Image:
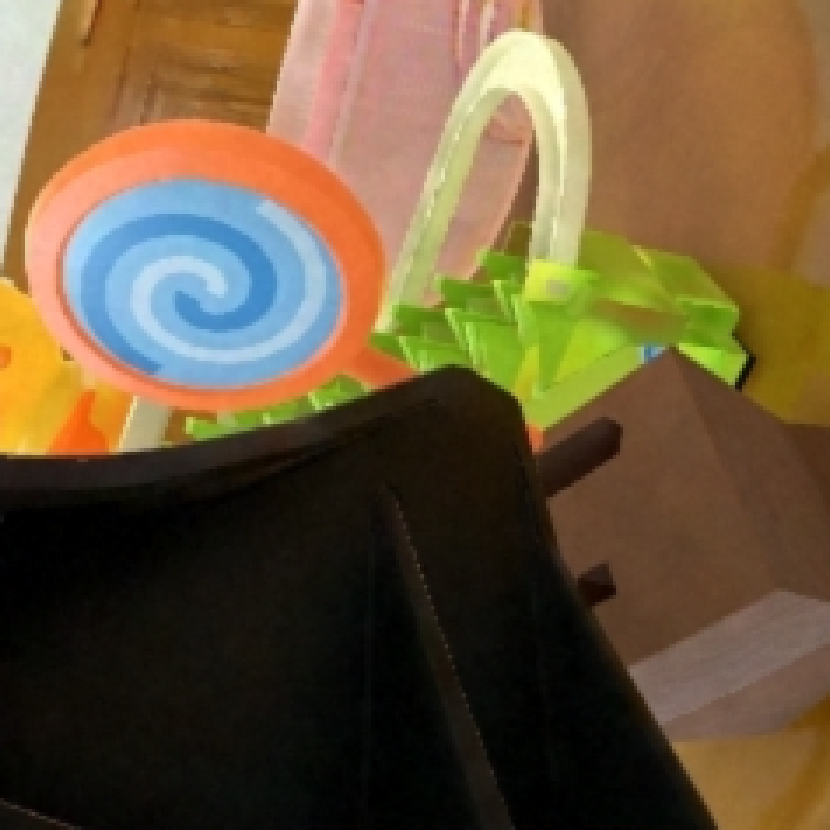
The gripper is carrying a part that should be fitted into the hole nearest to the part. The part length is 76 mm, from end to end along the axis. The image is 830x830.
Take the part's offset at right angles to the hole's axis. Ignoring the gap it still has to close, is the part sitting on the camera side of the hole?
Yes

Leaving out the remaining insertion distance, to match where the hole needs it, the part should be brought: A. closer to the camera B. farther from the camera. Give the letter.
B

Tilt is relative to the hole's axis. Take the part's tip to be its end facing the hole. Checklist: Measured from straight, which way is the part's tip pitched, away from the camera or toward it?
The tip is pitched 10° toward the camera.

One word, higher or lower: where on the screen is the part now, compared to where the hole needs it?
higher
